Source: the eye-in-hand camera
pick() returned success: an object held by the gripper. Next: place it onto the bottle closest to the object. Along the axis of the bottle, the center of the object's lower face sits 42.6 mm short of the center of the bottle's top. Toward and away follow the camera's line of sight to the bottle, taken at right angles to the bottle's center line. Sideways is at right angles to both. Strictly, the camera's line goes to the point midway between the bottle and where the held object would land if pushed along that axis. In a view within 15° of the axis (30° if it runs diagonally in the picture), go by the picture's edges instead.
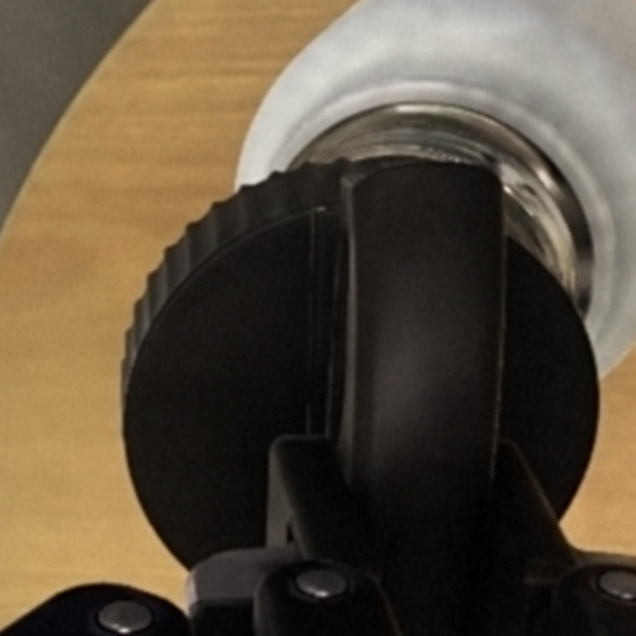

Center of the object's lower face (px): (344, 376)
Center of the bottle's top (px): (402, 300)
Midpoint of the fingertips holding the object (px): (388, 510)
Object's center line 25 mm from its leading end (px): (366, 445)
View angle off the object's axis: 24°
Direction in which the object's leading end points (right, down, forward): [-0.03, -0.45, 0.89]
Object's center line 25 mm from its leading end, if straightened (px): (297, 454)
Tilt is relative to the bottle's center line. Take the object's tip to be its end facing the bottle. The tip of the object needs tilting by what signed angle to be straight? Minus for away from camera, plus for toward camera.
+14°
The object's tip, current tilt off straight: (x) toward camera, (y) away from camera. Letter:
y
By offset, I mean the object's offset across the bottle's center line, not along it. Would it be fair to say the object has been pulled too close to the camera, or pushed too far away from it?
pulled
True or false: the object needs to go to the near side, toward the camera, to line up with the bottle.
False
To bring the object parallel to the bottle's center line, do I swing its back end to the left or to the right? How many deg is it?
Left, 18°
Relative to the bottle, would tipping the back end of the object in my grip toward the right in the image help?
No
